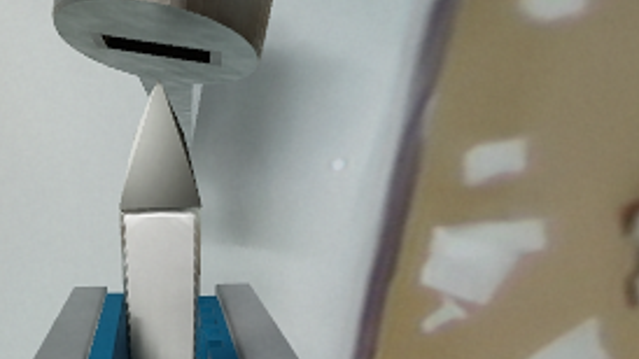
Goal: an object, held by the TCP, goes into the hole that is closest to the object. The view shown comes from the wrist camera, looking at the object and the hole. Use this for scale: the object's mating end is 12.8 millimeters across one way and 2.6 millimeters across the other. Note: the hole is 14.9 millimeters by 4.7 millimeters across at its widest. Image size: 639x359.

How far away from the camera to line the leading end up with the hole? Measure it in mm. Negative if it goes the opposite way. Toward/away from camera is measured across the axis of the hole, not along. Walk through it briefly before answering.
Leading end at (158, 77), hole at (156, 49)
Gap along the axis ≈ 3.2 mm
Pushed straight in, it lands at (162, 50)
Its miss has a component of 0.3 px closer to the camera
Scale that way ≈ 2.6 px/mm
Offset = 0.3 / 2.6 = 0.1 mm
Final answer: 0.1

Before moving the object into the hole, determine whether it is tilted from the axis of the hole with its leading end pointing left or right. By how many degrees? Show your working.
Leading end at (158, 77)
30 mm back along its center line: (161, 292)
If it were straight, that would be at (127, 291)
The difference has a component of 34.3 px right
At about 6.07 px/mm, that's 34.3 / 6.07 = 5.7 mm
Its rear end leans asin(5.7 / 30) = 11° that way, so its leading end points left
Final answer: Left, 11°

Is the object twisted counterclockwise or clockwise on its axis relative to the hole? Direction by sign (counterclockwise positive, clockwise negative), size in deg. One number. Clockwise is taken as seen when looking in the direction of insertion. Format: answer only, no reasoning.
-6
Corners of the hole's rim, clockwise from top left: (100, 34), (210, 51), (209, 63), (107, 48)
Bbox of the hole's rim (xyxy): [100, 34, 210, 63]
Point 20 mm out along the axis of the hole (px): (135, 204)
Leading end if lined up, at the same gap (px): (153, 76)
